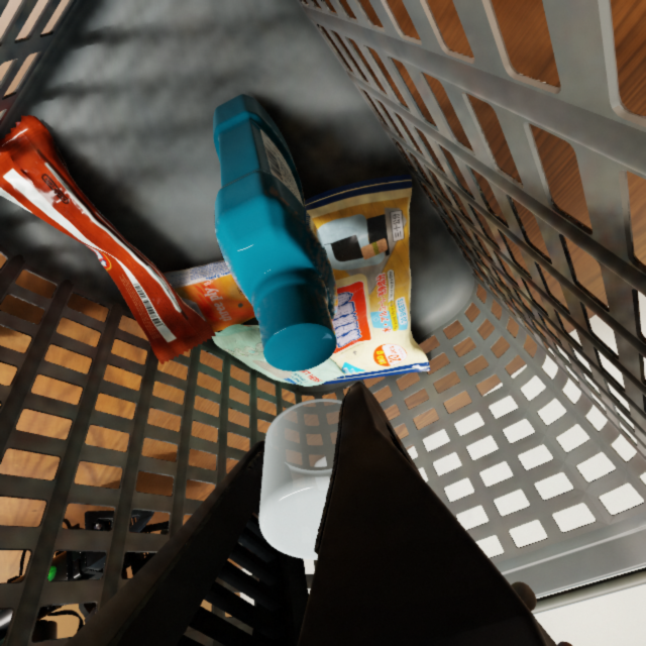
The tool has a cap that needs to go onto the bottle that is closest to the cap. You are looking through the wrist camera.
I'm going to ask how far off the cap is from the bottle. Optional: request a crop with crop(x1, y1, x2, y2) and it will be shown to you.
crop(160, 260, 430, 530)
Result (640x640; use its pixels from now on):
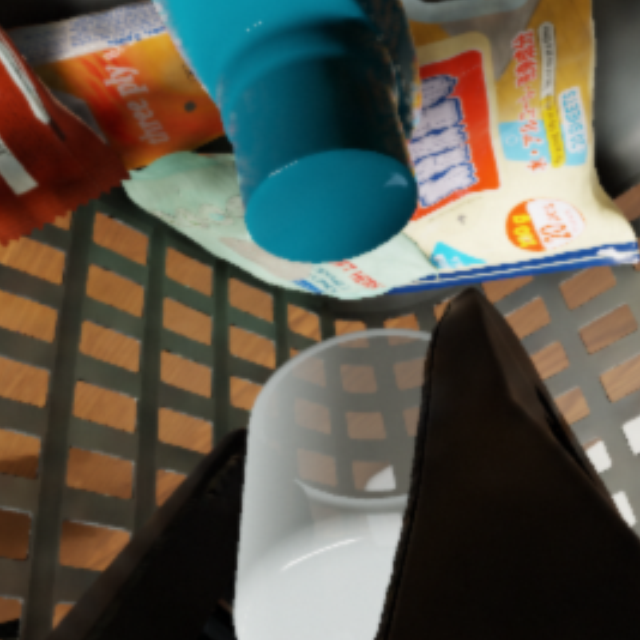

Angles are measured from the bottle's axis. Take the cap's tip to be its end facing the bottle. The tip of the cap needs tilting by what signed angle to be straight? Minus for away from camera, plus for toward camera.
+17°

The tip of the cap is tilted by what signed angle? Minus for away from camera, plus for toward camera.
-17°

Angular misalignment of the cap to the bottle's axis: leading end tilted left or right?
Right

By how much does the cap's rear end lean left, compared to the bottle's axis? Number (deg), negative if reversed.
5

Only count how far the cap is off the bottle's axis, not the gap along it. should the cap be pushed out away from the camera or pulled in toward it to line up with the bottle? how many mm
pulled in toward the camera, 5.8 mm

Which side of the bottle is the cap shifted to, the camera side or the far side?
The far side, 5.8 mm.

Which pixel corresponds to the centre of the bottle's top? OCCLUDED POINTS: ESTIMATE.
(334, 215)

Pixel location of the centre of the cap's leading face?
(380, 422)

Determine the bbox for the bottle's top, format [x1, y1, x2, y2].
[245, 154, 420, 268]

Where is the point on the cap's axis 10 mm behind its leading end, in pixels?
(386, 489)

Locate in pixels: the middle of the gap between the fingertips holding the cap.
(359, 397)

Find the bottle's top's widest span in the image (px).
177

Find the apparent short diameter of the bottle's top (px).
109

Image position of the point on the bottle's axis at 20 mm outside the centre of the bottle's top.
(359, 334)

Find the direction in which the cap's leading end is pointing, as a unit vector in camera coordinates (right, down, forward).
[-0.08, -0.51, 0.86]

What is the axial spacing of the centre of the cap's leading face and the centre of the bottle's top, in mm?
29.7

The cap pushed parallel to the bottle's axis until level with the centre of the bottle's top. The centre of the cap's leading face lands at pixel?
(340, 239)

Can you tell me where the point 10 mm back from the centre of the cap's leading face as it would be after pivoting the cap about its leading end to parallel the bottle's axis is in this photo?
(396, 500)
